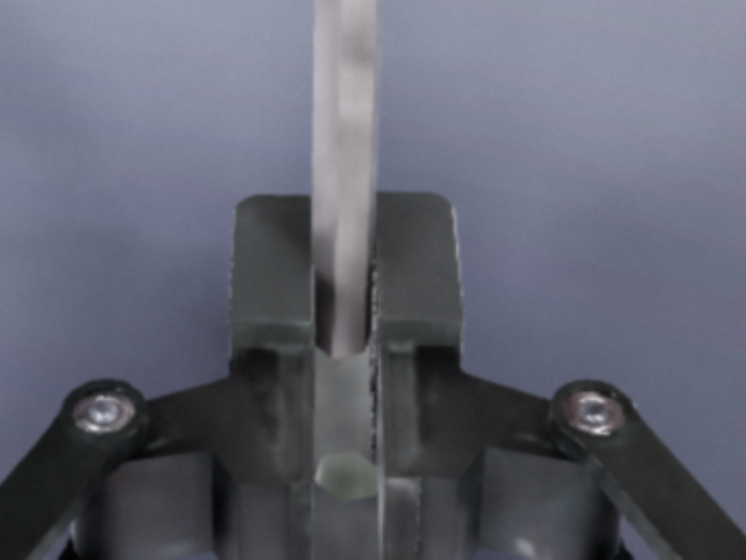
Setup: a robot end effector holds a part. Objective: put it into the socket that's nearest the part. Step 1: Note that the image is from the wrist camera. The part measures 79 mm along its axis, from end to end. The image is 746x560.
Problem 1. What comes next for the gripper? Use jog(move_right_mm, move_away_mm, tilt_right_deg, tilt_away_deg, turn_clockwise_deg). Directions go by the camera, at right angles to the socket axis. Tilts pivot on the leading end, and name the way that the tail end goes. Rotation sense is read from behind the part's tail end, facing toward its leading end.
jog(2.3, 4.8, 3, 12, 0)

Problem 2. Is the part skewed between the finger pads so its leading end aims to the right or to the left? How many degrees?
0°
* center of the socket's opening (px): [348, 475]
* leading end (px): [340, 336]
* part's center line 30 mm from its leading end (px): [346, 110]
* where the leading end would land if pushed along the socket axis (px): [322, 507]
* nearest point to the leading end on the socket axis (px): [366, 308]
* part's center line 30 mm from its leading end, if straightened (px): [368, 69]
